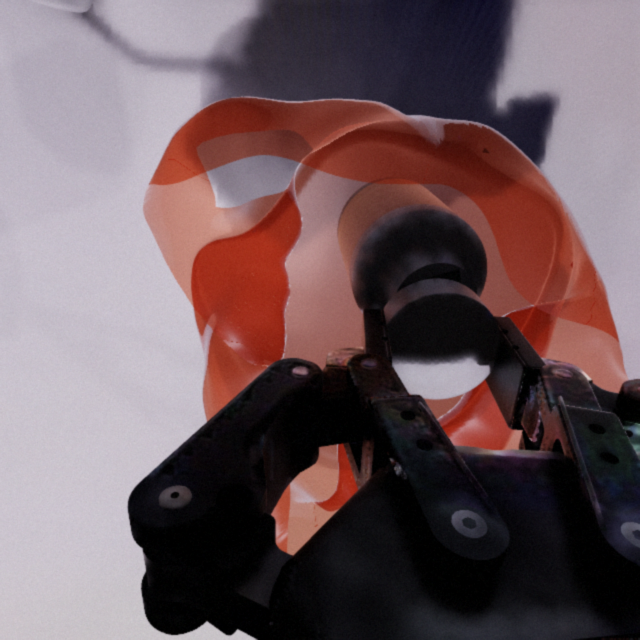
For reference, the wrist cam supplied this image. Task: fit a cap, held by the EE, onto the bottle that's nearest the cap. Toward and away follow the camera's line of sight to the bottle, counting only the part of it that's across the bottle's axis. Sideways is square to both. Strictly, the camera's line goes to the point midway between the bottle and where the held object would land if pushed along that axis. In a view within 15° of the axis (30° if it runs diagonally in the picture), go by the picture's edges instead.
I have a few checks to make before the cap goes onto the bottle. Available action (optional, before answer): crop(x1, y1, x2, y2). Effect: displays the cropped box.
crop(320, 210, 520, 410)
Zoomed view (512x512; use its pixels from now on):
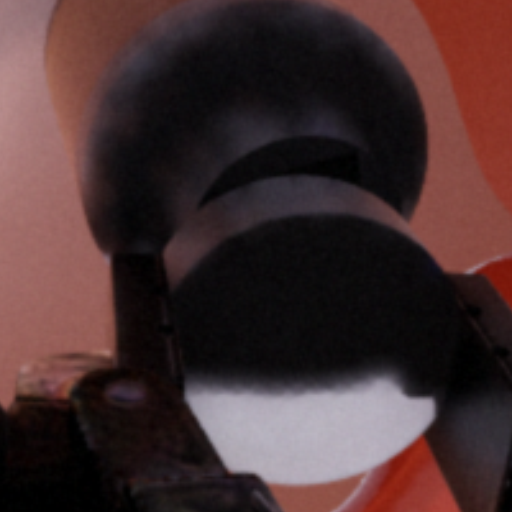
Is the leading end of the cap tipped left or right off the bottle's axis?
right
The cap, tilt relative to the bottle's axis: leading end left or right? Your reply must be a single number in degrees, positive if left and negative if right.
-3
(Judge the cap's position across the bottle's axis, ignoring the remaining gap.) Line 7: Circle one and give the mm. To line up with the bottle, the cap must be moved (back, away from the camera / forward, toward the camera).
Forward, toward the camera, 4.1 mm
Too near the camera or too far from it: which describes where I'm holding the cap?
Too far from it.
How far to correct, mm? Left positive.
-6.1 mm
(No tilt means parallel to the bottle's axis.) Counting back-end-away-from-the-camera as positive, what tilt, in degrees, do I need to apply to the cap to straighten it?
7 degrees
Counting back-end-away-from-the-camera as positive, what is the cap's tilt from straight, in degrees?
-7 degrees
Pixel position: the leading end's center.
(287, 309)
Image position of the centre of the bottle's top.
(295, 237)
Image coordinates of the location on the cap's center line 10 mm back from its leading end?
(301, 341)
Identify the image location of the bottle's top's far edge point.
(342, 314)
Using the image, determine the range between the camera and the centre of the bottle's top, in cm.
17.7 cm
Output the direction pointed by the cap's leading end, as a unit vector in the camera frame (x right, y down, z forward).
[0.04, -0.39, 0.92]
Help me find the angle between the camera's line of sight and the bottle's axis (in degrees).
31°
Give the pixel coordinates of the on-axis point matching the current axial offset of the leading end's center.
(314, 265)
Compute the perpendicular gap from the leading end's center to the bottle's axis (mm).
7.4 mm
